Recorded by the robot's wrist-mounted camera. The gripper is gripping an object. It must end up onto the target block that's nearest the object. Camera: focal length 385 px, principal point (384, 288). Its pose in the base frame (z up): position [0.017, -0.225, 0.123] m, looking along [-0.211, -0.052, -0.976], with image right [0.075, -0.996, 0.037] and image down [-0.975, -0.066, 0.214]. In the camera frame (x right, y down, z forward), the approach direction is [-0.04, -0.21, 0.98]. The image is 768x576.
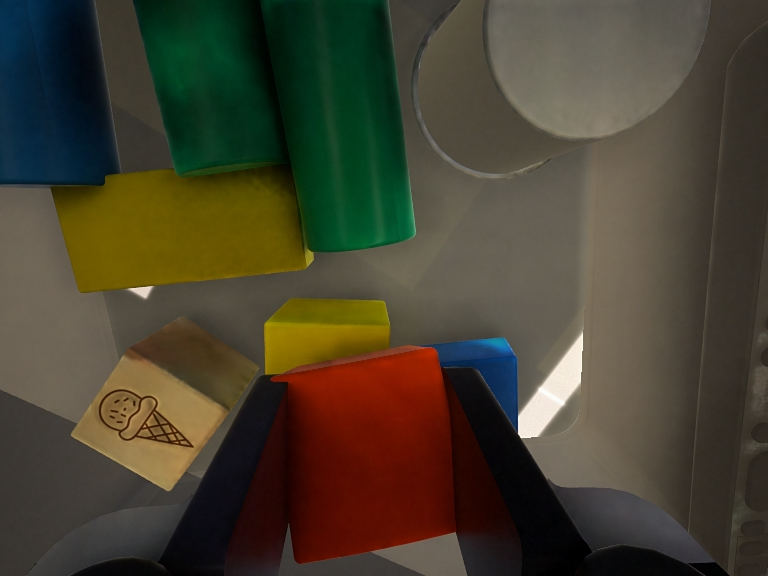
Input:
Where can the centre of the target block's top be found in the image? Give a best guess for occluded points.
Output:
(326, 381)
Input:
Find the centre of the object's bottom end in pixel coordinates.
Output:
(364, 419)
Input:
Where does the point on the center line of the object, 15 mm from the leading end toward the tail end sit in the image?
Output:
(363, 433)
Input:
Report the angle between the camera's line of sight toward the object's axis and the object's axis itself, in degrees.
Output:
10
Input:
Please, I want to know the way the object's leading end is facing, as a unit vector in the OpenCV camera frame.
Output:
[-0.03, 0.15, 0.99]
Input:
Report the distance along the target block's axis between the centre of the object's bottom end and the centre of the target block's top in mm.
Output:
7.3 mm
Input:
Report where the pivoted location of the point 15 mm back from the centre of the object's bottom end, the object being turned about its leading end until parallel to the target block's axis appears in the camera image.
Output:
(364, 461)
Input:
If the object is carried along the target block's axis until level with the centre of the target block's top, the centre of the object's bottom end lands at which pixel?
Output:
(365, 403)
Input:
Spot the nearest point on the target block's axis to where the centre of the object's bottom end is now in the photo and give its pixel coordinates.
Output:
(323, 396)
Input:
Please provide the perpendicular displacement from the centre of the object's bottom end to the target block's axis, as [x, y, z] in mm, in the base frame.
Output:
[5.4, 10.0, 0.0]
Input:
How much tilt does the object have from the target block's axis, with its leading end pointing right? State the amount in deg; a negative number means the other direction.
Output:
3
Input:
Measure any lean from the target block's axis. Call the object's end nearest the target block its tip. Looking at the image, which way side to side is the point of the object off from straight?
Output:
Right
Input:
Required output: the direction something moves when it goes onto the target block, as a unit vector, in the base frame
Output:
[0.00, 0.00, -1.00]
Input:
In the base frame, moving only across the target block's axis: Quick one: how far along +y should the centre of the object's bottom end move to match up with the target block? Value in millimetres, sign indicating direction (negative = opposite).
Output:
10.0
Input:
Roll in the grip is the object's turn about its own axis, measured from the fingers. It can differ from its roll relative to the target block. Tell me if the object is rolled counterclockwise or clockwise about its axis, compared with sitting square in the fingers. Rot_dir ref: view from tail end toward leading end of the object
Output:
Counterclockwise
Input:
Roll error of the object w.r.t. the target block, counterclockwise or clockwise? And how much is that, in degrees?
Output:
12 degrees counterclockwise
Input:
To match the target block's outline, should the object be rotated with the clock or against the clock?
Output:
with
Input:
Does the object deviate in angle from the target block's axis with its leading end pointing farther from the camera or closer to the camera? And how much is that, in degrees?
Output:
21 degrees farther
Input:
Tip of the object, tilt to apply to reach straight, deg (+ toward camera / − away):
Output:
21°
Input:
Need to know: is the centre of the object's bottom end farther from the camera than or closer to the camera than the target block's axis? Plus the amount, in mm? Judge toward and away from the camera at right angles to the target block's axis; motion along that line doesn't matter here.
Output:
4.8 mm farther
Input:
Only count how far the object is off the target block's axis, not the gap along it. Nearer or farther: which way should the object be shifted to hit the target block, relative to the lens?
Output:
Nearer
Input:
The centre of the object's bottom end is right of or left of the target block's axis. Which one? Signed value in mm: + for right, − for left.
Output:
10.3
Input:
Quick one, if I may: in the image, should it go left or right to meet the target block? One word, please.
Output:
left
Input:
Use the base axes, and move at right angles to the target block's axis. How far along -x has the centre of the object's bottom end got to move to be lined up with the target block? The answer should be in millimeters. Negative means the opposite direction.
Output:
-5.4
